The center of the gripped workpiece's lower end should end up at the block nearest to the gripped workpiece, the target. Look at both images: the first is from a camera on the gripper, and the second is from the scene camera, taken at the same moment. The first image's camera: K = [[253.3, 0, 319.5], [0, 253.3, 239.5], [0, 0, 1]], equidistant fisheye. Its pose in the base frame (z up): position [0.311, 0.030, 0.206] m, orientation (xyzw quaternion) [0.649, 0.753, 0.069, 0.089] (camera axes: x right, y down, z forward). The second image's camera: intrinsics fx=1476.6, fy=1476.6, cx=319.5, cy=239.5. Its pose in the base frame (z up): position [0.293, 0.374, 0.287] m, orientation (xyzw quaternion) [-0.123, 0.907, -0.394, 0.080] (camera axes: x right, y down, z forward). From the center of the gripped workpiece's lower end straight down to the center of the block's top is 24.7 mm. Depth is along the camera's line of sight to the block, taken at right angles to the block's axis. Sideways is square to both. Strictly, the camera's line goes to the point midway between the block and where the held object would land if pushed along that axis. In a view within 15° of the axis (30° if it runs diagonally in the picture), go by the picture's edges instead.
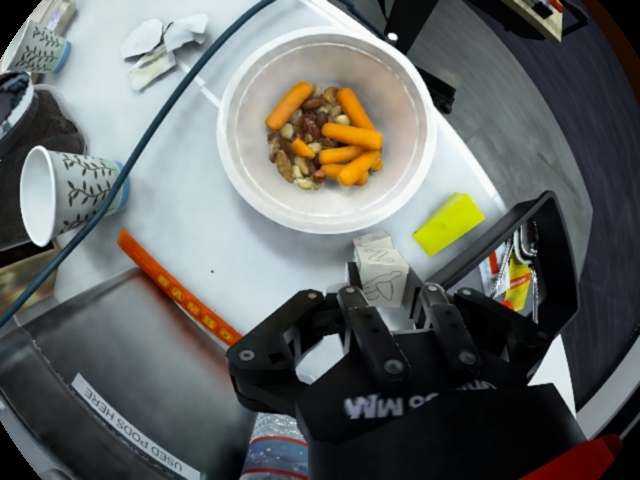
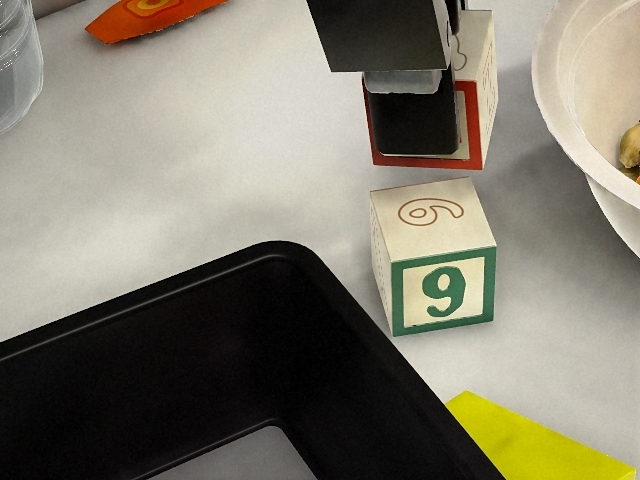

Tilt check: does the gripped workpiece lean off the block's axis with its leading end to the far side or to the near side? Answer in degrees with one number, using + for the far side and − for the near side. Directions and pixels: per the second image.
1

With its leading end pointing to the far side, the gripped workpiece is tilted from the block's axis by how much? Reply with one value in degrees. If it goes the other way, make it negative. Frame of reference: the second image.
1

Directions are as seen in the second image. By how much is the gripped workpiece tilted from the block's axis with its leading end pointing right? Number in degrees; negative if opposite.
5

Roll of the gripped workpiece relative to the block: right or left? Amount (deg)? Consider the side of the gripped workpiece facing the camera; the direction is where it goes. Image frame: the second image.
Left, 22°

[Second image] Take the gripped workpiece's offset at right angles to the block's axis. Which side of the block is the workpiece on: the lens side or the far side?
the far side

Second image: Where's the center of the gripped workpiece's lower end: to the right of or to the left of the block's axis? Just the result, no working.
Right

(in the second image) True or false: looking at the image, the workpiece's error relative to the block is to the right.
True

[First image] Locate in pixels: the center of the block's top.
(377, 258)

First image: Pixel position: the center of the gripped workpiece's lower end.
(373, 267)

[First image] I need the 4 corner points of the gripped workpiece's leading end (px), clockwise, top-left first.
(354, 246), (397, 249), (390, 286), (350, 284)

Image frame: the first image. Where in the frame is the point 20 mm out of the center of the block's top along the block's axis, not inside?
(382, 266)

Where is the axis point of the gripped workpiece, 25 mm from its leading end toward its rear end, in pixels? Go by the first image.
(380, 283)

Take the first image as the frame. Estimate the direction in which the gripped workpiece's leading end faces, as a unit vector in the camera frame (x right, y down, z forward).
[0.02, -0.30, 0.95]

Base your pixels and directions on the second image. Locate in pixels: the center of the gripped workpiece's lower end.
(436, 131)

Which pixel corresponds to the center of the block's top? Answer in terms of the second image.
(431, 217)

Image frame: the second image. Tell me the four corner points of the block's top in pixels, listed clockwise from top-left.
(368, 190), (470, 174), (498, 246), (390, 262)

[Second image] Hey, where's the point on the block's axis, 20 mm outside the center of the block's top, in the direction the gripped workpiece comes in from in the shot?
(431, 162)

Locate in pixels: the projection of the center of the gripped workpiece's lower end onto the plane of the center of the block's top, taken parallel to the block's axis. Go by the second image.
(436, 200)

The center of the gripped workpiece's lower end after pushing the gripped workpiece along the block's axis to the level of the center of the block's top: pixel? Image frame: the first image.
(368, 257)
